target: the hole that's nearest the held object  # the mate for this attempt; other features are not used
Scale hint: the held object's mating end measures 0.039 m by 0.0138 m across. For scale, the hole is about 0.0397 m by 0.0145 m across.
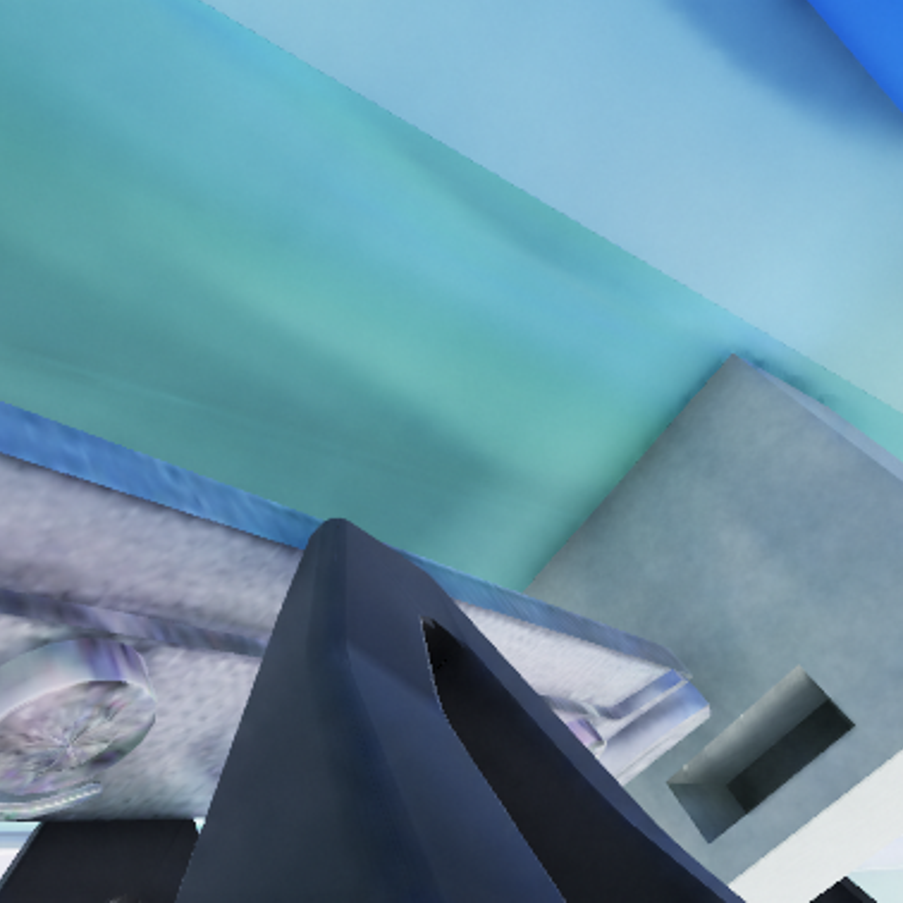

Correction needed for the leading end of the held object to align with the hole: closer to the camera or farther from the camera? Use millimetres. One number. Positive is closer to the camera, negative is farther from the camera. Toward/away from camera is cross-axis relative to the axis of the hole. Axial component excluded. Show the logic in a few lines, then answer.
Leading end at (618, 740), hole at (753, 756)
Gap along the axis ≈ 29.8 mm
Pushed straight in, it lands at (703, 748)
Its miss has a component of 49.6 px farther from the camera
Scale that way ≈ 4.68 px/mm
Offset = 49.6 / 4.68 = 10.6 mm
Answer: 10.6
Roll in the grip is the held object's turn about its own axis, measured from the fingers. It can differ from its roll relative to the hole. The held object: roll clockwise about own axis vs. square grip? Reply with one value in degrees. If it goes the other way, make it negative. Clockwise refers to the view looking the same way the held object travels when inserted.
-3
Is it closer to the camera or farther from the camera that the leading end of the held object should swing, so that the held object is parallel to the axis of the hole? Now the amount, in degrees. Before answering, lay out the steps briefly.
If it were straight, the held object would be seen about 35° from end-on
It's seen about 22° from end-on
Its rear end leans 35 - 22 = 13° closer to the camera, so its leading end points farther from the camera
Answer: 13° closer
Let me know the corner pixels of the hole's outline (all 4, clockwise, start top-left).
(665, 782), (798, 664), (856, 725), (708, 845)
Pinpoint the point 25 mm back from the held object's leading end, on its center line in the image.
(562, 733)
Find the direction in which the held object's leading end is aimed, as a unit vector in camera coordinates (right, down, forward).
[0.65, 0.30, 0.70]
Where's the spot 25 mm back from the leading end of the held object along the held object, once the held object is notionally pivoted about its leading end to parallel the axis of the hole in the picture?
(533, 732)
